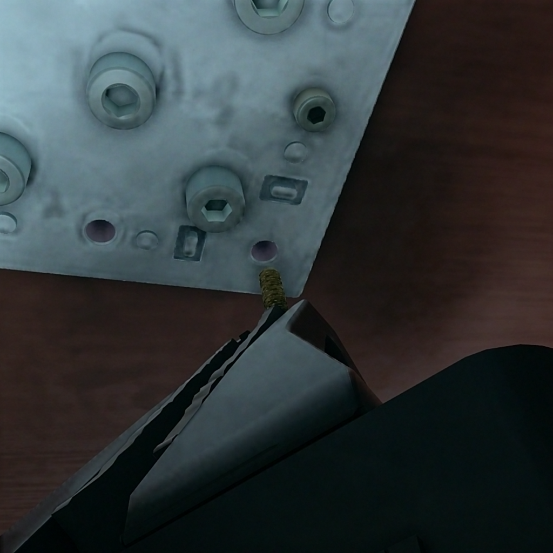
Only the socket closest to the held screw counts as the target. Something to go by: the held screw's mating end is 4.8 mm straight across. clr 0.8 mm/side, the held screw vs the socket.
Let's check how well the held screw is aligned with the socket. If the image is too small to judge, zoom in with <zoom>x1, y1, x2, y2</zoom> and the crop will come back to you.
<zoom>200, 200, 330, 330</zoom>
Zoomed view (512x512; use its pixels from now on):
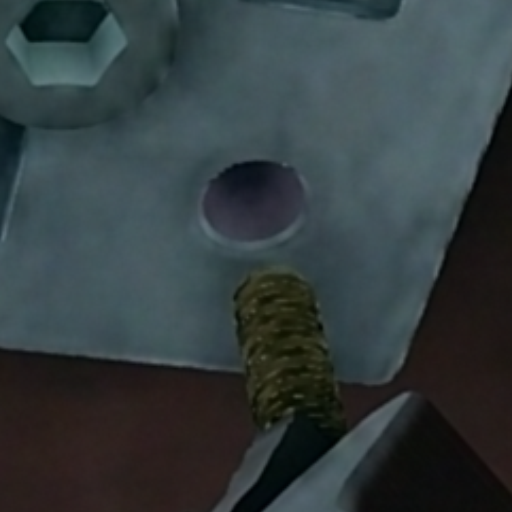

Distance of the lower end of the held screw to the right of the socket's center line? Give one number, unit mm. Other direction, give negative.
0

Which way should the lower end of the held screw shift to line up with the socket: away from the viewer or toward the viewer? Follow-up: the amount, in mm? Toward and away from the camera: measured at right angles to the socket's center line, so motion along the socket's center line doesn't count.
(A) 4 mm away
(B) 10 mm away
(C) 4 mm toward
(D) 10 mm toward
A

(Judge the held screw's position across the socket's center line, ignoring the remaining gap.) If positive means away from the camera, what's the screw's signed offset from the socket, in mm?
-4 mm
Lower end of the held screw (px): [271, 288]
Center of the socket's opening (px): [254, 204]
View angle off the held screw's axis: 40 deg
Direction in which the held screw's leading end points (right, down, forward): [-0.15, -0.63, 0.76]
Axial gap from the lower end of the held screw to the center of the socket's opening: 13 mm
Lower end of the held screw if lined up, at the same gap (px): [285, 337]
